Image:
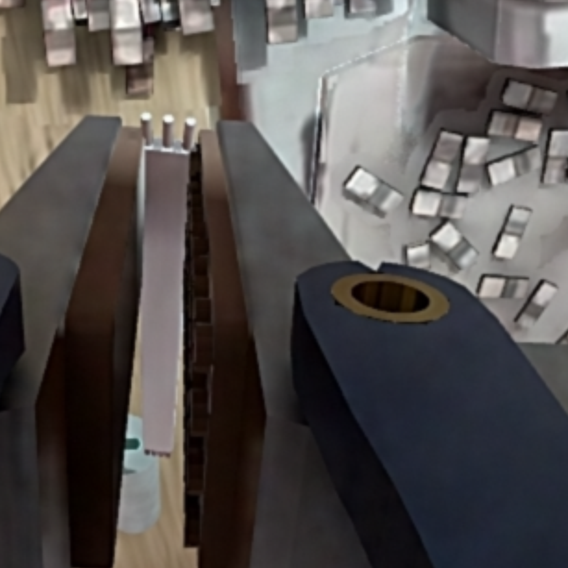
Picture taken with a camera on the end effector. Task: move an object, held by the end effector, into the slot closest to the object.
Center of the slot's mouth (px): (124, 444)
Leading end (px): (157, 453)
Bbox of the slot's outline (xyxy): [108, 438, 140, 450]
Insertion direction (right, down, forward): [-0.02, 0.49, 0.87]
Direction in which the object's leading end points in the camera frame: [-0.04, 0.45, 0.89]
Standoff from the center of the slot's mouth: 17.8 mm
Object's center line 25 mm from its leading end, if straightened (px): (155, 408)
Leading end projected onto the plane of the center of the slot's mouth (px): (158, 480)
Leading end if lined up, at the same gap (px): (120, 415)
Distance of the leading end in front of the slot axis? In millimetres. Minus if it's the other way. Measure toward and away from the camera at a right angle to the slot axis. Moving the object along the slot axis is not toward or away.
10.1
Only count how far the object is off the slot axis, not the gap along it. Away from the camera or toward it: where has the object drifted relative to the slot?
Toward it
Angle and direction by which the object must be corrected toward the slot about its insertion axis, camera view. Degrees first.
10° counterclockwise
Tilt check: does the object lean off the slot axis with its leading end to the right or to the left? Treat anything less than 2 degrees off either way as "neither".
neither
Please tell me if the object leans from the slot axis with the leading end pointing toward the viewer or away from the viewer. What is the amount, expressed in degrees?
2 degrees away
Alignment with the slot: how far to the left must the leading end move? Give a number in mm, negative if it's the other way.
7.4
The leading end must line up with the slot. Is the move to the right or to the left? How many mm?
7.4 mm left
